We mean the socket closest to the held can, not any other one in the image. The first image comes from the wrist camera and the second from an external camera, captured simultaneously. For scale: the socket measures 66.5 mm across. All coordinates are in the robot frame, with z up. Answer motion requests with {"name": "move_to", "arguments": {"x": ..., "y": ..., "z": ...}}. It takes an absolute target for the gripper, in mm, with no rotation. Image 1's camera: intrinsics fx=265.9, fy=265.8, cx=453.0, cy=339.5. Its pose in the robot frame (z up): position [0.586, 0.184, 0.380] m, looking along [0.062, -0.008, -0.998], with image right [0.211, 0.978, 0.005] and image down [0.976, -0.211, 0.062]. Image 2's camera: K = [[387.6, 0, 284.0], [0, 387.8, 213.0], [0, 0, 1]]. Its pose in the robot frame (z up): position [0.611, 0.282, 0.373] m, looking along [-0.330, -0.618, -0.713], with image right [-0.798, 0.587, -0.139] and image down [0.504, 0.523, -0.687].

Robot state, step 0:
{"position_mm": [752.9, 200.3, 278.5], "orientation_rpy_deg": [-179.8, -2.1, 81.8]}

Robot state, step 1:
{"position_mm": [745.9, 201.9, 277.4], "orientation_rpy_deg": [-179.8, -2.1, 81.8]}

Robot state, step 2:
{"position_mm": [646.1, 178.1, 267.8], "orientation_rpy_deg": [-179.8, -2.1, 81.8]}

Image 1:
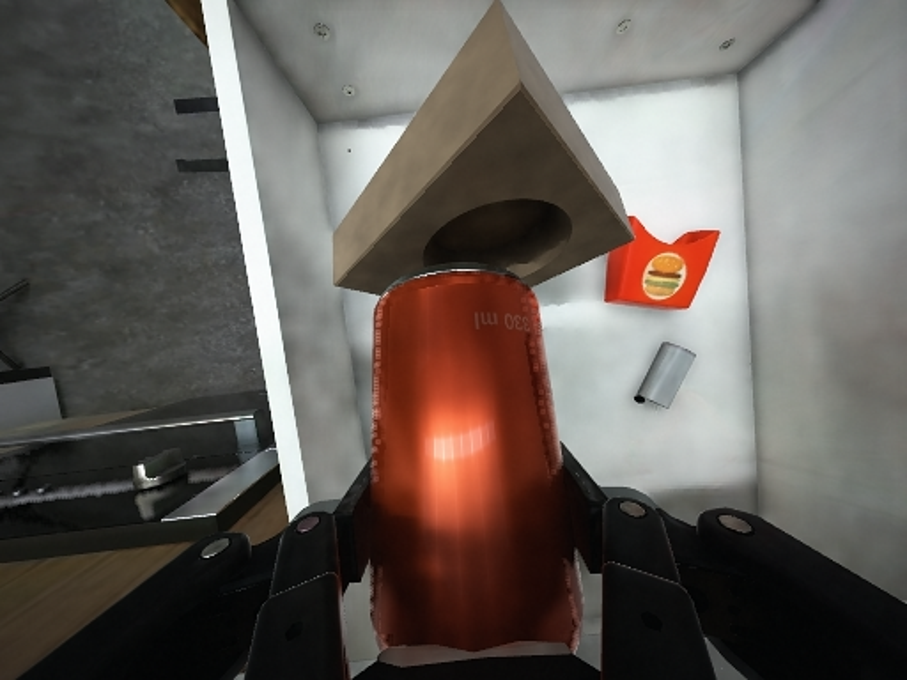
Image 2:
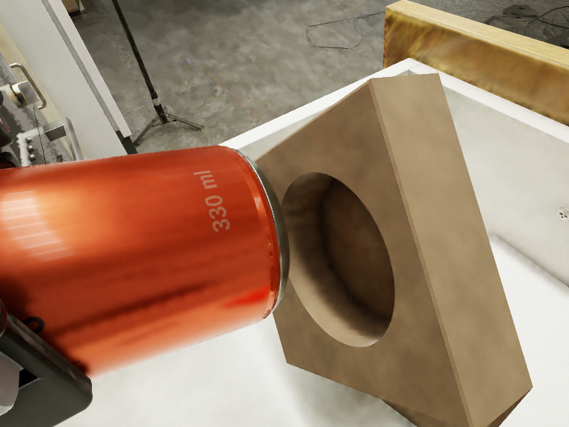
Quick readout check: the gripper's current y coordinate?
178.1
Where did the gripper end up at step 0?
[752.9, 200.3, 278.5]
